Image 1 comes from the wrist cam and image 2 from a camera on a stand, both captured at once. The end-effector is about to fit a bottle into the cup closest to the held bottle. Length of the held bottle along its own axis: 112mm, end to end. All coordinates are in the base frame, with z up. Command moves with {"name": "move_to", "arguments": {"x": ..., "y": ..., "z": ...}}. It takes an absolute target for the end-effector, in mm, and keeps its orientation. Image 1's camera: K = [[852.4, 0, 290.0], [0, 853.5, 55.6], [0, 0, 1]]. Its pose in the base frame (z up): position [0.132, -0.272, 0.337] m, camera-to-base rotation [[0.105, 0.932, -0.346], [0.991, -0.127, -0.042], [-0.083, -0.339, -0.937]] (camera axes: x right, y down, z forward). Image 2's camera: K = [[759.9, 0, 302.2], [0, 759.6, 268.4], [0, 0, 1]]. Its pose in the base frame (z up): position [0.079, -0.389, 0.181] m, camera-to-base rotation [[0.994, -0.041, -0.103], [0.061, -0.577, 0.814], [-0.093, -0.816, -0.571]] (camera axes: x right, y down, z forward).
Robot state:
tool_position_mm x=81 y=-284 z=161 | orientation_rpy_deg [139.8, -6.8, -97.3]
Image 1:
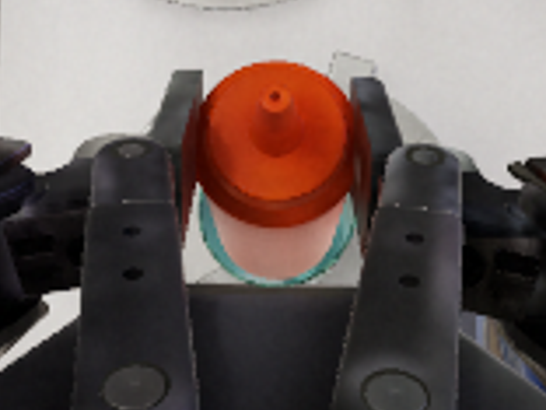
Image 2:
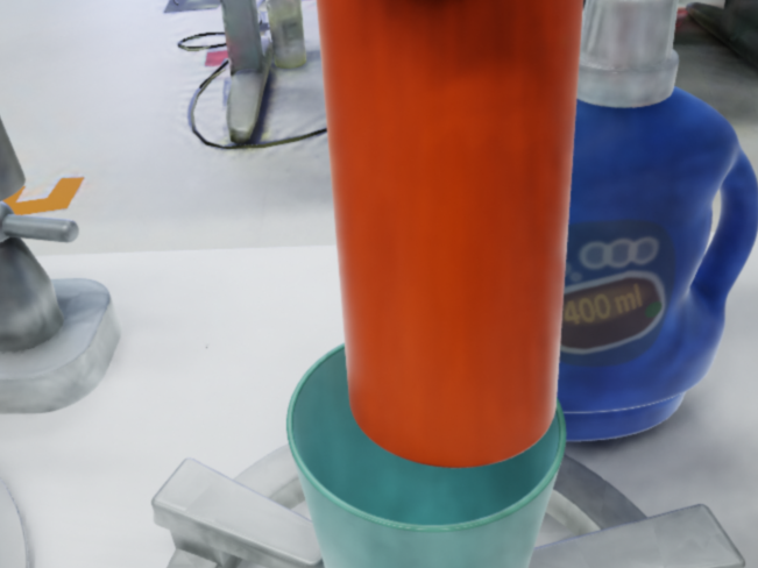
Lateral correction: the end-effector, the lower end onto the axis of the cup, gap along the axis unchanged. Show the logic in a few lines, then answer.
Now at x=81 y=-284 z=161
Move by x=-5 y=0 z=0
x: 81 - 5 = 76
y: -284 + 0 = -284
z: 161 + 0 = 161
Answer: {"name": "move_to", "arguments": {"x": 76, "y": -284, "z": 161}}
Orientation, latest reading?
[139.8, -6.8, -97.3]
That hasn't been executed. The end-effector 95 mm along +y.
{"name": "move_to", "arguments": {"x": 81, "y": -189, "z": 161}}
